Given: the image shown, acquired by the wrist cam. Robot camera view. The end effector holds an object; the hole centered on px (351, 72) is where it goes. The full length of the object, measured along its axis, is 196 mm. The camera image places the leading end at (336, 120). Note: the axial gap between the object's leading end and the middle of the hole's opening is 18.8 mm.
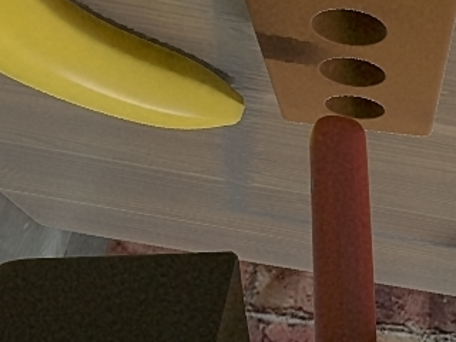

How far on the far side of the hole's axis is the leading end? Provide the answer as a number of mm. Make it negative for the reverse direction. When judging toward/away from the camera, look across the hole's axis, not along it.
-10.0
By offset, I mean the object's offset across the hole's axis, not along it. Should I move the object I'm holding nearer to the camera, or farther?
I should move it farther.
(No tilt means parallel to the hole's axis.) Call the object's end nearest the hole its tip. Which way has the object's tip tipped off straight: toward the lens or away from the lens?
Away from the lens, by 5°.
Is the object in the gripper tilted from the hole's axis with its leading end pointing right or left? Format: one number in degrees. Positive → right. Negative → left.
-5
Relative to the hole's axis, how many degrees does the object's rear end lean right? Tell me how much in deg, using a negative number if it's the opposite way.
5
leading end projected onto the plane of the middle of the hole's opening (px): (345, 57)
